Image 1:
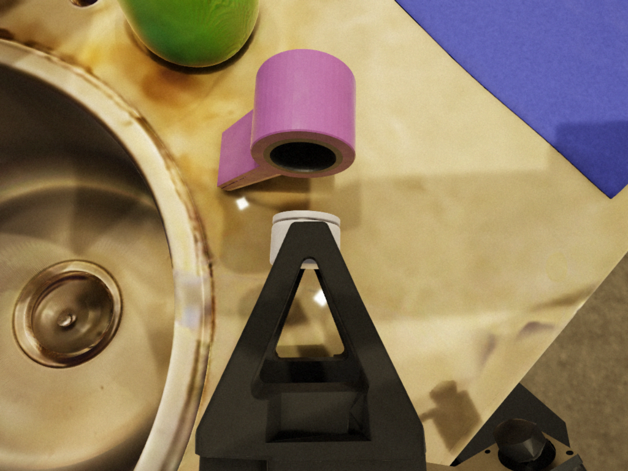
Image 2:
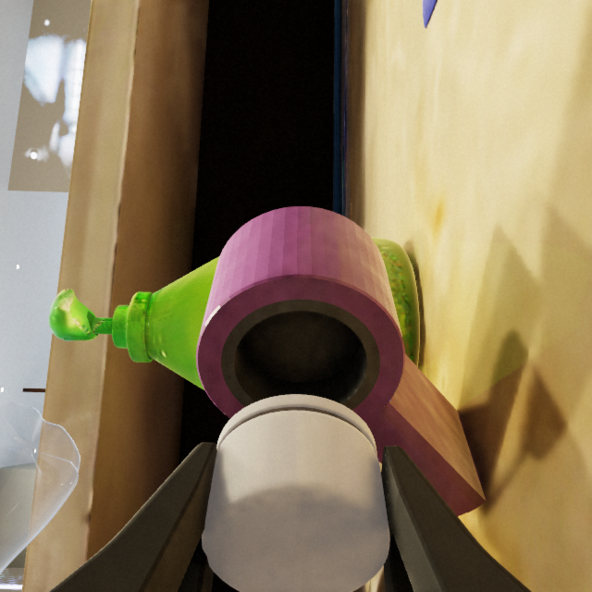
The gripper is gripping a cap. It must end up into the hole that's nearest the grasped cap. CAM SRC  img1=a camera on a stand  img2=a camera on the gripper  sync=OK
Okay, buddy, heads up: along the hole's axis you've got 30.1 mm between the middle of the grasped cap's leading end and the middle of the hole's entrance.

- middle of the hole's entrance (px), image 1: (303, 158)
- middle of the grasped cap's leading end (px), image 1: (306, 219)
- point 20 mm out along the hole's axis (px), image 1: (301, 198)
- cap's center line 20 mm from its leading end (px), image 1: (304, 263)
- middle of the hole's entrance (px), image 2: (300, 366)
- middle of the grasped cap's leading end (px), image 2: (296, 453)
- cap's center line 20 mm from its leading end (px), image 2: (295, 545)
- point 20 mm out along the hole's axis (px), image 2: (300, 426)
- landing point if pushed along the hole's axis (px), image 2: (297, 357)
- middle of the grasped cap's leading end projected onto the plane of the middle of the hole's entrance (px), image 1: (308, 158)
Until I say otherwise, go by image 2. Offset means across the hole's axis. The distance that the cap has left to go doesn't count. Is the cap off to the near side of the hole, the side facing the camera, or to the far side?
near
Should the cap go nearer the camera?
No
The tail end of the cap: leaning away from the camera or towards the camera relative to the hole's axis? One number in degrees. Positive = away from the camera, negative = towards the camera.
0
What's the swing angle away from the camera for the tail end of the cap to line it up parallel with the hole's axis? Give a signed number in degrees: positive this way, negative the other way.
0
